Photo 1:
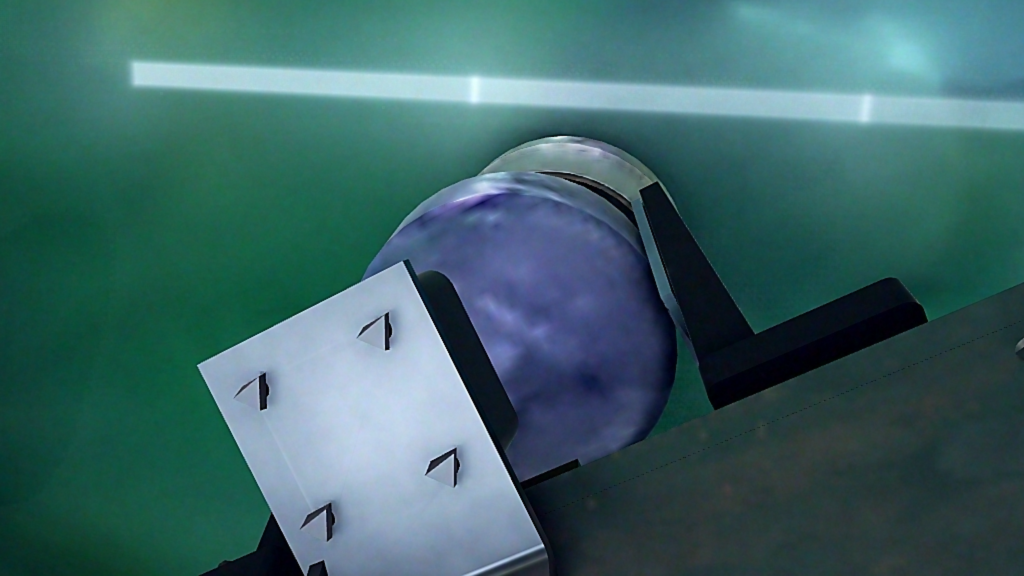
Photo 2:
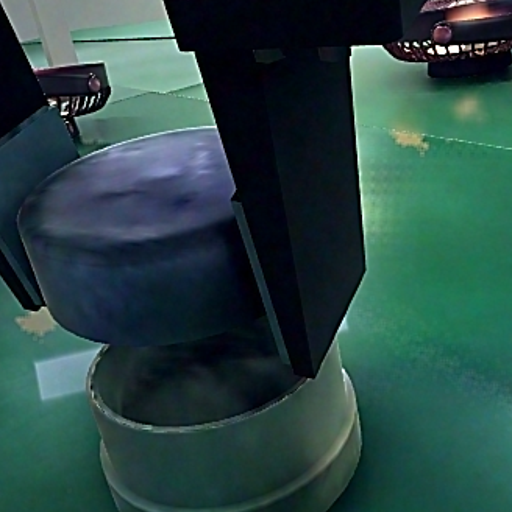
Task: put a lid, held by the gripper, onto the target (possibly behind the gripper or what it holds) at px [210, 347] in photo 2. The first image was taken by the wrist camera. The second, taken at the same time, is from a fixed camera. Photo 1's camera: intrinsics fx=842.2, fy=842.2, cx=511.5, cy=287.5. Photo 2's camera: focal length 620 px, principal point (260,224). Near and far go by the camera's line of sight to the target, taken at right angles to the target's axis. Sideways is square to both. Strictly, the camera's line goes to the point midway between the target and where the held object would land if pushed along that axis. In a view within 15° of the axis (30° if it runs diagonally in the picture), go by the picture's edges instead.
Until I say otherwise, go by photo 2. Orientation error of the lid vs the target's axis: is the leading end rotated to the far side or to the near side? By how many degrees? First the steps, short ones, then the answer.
If it were straight, the lid would be seen about 67° from end-on
It's seen about 61° from end-on
Its back end leans 67 - 61 = 6° to the near side, so its leading end points to the far side
Final answer: 6° to the far side
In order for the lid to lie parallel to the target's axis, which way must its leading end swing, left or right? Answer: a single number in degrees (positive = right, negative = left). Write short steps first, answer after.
Leading end at (185,257)
20 mm back along its center line: (166,176)
If it were straight, that would be at (164,173)
The difference has a component of 2.0 px right
At about 4.78 px/mm, that's 2.0 / 4.78 = 0.4 mm
Its back end leans asin(0.4 / 20) = 1° that way, so its leading end points left
Final answer: 1
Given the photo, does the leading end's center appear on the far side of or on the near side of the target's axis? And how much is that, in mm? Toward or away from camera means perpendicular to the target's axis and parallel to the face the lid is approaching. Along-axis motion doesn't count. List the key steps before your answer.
Photo 2: leading end at (185,257), target at (210,347)
Photo 1: leading end at (517,318), target at (550,289)
Let g be the gap along the axis, d the offset away from photo 2's camera, and s the offset to the right in photo 2
s ≈ -0.4 mm
In photo 2 it looks 20.8 mm out along the axis: 0.85 g + 0.52 d = 20.8
In photo 1 it looks -4.0 mm across the axis (right is positive): -1.0 d - 0.01 s = -4.0
Solving: g = 22.0 mm, d = 4.0 mm
Final answer: 4.0 mm to the far side
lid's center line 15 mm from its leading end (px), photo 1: (511,347)
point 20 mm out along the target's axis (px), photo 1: (537,320)
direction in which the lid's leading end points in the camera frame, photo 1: [0.08, -0.34, 0.94]
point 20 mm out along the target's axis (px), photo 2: (191,271)
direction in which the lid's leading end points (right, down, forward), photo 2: [0.14, 0.88, 0.46]
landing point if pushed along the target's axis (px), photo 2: (207,339)
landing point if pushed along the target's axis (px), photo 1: (534,284)
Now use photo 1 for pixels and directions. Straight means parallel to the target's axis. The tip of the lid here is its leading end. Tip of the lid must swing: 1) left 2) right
2
